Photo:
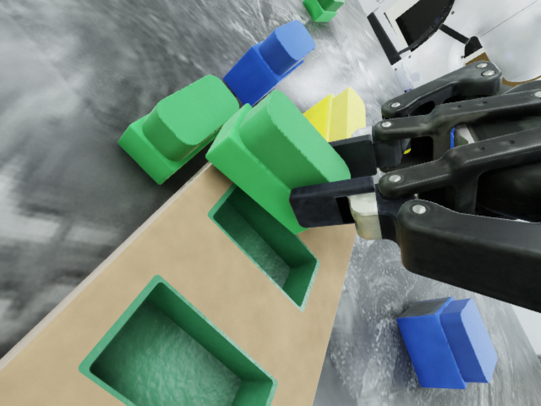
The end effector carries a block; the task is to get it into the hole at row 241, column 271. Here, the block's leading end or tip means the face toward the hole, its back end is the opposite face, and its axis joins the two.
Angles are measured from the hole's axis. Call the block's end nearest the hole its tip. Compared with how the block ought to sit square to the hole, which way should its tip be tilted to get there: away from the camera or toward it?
Away from the camera

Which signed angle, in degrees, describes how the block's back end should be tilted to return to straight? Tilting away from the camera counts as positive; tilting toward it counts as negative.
-4°

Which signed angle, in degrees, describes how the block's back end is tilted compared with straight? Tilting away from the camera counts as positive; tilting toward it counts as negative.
+4°

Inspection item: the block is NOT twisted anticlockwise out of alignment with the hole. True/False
False

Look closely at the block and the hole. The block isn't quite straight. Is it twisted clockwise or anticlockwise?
anticlockwise

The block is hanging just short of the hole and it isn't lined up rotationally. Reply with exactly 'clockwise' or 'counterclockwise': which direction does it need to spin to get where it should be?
clockwise

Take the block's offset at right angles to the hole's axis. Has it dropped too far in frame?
No

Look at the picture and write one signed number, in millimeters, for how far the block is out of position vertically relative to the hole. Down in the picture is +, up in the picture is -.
-31.1 mm
